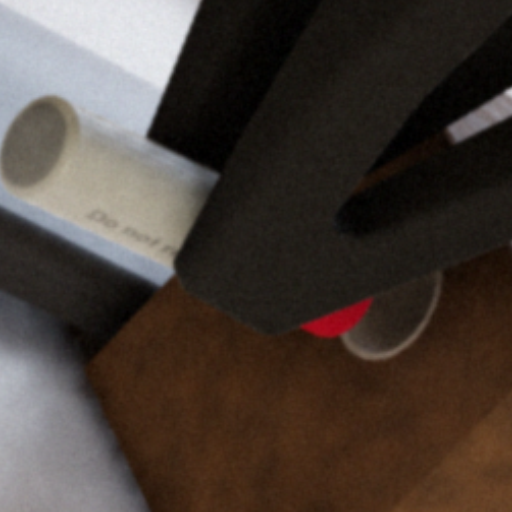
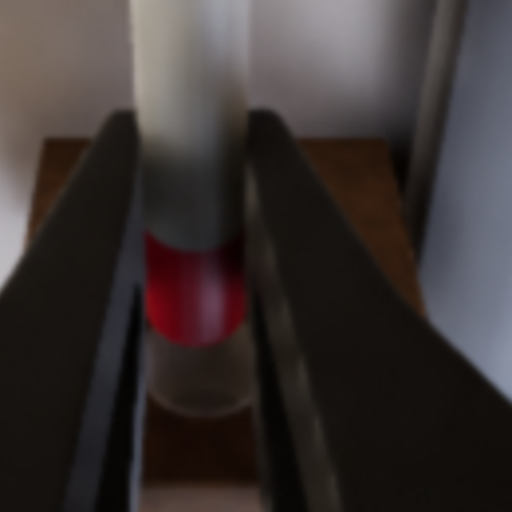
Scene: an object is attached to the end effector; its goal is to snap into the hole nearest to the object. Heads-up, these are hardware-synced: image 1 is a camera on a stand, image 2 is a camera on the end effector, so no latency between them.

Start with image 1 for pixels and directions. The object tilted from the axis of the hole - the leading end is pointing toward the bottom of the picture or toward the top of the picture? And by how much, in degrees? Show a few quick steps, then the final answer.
Leading end at (349, 293)
30 mm back along its center line: (139, 194)
If it were straight, that would be at (136, 195)
The difference has a component of 1.9 px toward the top of the picture
At about 10.49 px/mm, that's 1.9 / 10.49 = 0.2 mm
Its back end leans asin(0.2 / 30) = 0° that way
So: 0°
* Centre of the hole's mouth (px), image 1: (388, 292)
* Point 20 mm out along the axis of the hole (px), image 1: (250, 228)
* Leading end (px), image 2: (196, 316)
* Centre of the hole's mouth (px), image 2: (203, 359)
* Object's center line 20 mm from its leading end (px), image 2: (193, 170)
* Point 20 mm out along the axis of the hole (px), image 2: (202, 217)
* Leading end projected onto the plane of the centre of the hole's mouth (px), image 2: (196, 347)
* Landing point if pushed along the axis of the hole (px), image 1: (381, 307)

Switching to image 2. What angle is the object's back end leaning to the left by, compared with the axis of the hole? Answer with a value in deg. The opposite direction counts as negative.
0
